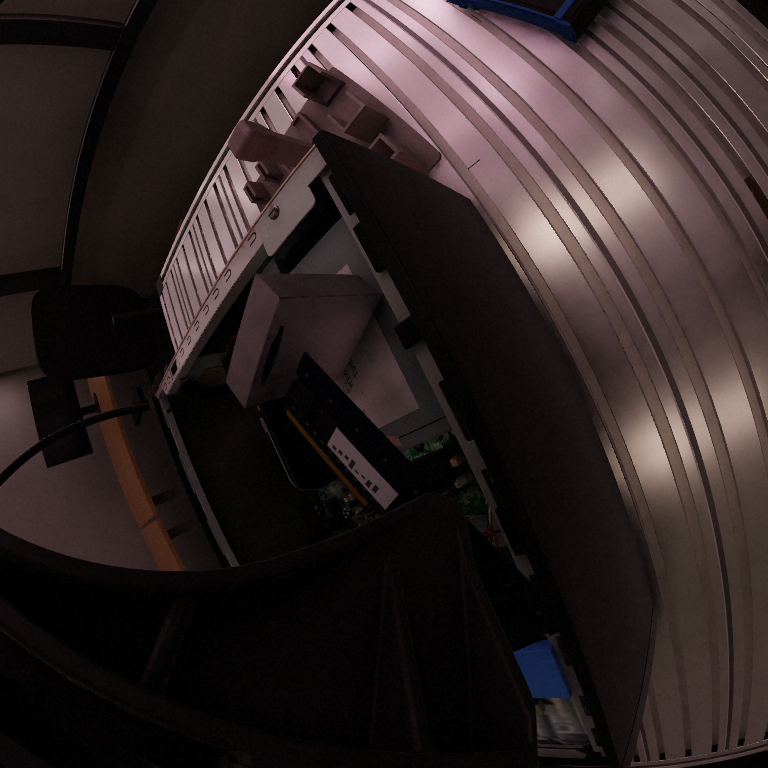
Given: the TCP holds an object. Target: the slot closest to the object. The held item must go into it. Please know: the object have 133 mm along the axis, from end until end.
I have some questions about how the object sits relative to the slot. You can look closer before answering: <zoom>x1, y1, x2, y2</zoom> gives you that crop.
<zoom>170, 240, 430, 500</zoom>
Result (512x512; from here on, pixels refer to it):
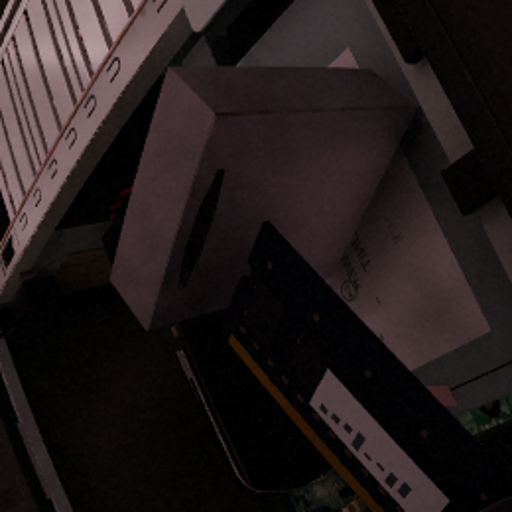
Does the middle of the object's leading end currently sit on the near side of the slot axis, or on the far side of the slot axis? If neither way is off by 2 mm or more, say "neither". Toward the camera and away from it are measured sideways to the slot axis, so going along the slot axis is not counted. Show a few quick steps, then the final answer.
Leading end at [242, 279], slot at [199, 232]
Gap along the axis ≈ 10.9 mm
Pushed straight in, it lands at [212, 245]
Its miss has a component of 18.4 px to the far side
Scale that way ≈ 2.78 px/mm
Offset = 18.4 / 2.78 = 6.6 mm
=> far side
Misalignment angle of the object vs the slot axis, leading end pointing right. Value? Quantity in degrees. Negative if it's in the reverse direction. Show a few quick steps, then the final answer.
Leading end at [242, 279]
50 mm back along its center line: [406, 463]
If it were straight, that would be at [407, 462]
The difference has a component of 2.2 px left
At about 5.63 px/mm, that's 2.2 / 5.63 = 0.4 mm
Its back end leans asin(0.4 / 50) = 0° that way
=> 0
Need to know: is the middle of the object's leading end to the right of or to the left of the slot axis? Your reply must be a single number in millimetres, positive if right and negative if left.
0.4
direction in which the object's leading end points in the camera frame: [-0.67, -0.66, 0.35]
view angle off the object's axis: 60°
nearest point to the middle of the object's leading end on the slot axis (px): [229, 267]
